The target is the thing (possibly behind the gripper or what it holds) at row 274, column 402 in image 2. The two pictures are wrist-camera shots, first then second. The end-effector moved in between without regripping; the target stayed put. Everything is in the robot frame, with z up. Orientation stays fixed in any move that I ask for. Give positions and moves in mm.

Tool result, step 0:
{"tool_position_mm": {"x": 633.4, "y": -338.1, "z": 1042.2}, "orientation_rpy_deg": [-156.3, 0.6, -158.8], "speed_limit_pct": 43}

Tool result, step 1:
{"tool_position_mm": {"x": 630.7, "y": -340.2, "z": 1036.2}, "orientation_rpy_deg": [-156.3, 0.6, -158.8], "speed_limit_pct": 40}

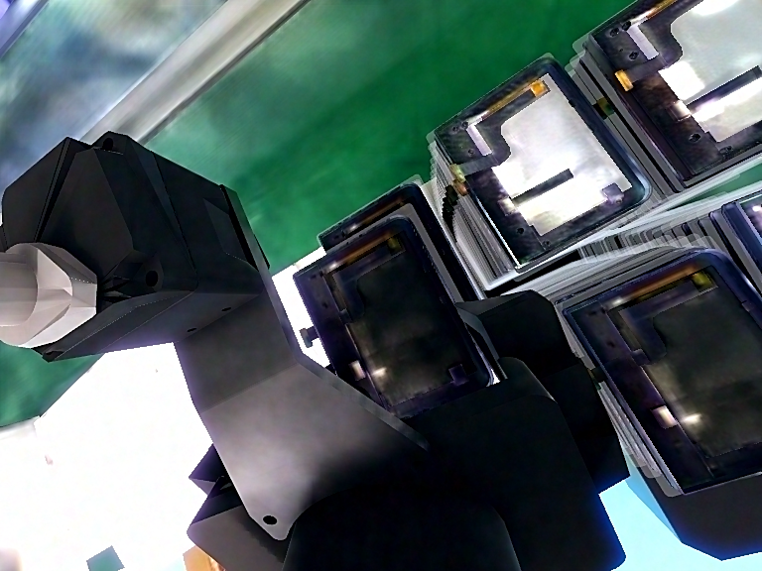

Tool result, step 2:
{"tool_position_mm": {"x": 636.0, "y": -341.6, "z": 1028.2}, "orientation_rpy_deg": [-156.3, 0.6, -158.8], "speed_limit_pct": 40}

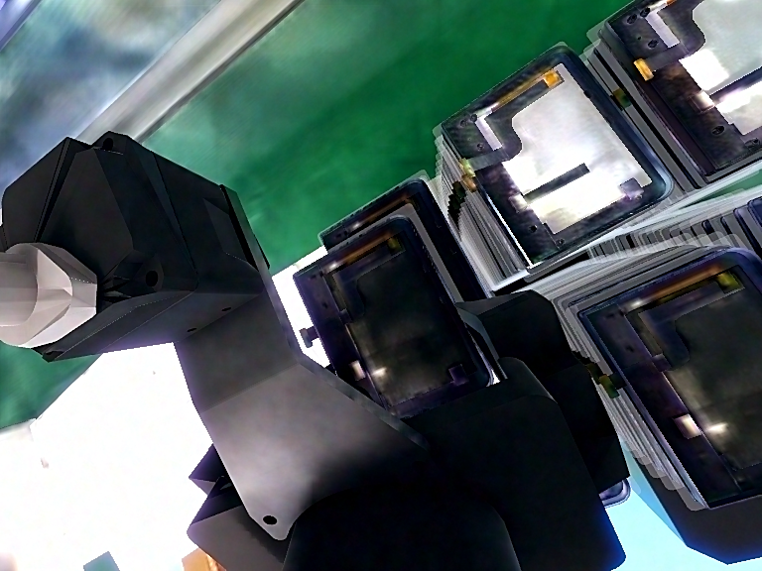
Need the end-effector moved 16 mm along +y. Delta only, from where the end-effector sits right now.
{"x": 0.0, "y": 16.0, "z": 0.0}
